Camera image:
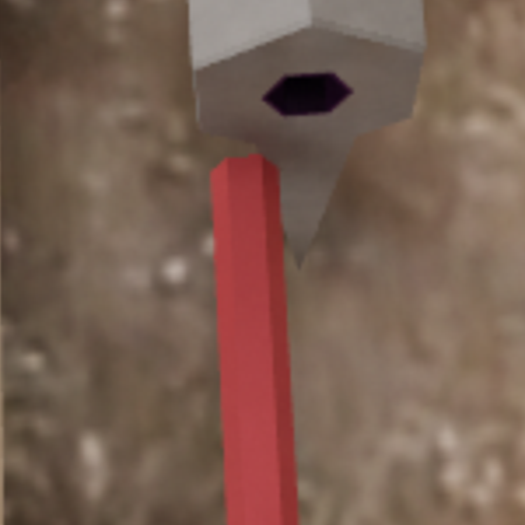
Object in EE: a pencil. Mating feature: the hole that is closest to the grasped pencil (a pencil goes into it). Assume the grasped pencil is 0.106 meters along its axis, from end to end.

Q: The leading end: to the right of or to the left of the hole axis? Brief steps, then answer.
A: Leading end at (244, 169), hole at (307, 94)
Gap along the axis ≈ 2.5 mm
Pushed straight in, it lands at (243, 143)
Its miss has a component of 67.3 px left
Scale that way ≈ 11.64 px/mm
Offset = 67.3 / 11.64 = 5.8 mm
Answer: Left
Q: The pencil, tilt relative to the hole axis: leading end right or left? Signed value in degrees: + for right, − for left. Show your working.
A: Leading end at (244, 169)
30 mm back along its center line: (261, 498)
If it were straight, that would be at (264, 499)
The difference has a component of 2.3 px left
At about 11.94 px/mm, that's 2.3 / 11.94 = 0.2 mm
Its rear end leans asin(0.2 / 30) = 0° that way
Answer: 0
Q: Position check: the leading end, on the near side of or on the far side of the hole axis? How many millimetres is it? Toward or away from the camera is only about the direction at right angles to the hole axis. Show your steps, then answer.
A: Leading end at (244, 169), hole at (307, 94)
Gap along the axis ≈ 2.5 mm
Pushed straight in, it lands at (243, 143)
Its miss has a component of 42.7 px to the far side
Scale that way ≈ 5.6 px/mm
Offset = 42.7 / 5.6 = 7.6 mm
Answer: 7.6 mm to the far side
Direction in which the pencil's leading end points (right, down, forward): [-0.04, -0.97, 0.23]
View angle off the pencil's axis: 63 degrees
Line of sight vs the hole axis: 61 degrees
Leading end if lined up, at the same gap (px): (309, 122)
